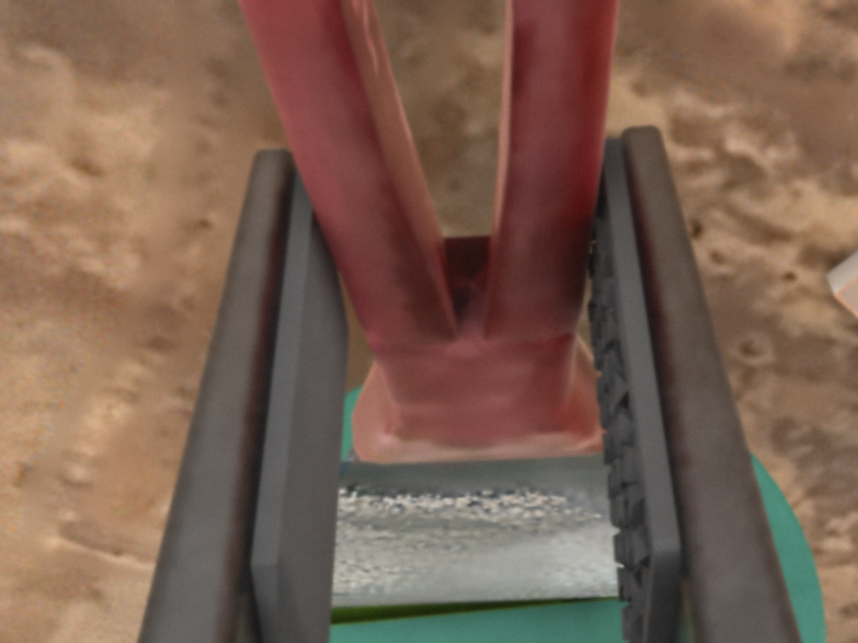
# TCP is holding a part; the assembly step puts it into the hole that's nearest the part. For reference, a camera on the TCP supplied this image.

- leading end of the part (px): (507, 598)
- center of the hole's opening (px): (505, 601)
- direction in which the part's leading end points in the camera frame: [0.07, 0.40, 0.91]
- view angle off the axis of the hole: 25°
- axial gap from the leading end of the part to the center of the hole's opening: 1 mm
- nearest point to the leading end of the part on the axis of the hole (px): (504, 598)
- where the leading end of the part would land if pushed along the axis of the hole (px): (507, 601)

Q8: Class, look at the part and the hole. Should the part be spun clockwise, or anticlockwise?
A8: anticlockwise

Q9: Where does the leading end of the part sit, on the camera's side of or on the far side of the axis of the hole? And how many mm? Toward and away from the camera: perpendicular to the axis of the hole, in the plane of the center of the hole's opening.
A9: 0 mm

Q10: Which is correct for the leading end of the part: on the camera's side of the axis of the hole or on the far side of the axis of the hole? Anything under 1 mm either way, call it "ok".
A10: ok

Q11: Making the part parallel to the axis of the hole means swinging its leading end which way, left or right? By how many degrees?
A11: 1° left

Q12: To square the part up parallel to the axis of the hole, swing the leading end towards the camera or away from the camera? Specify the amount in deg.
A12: 9° towards
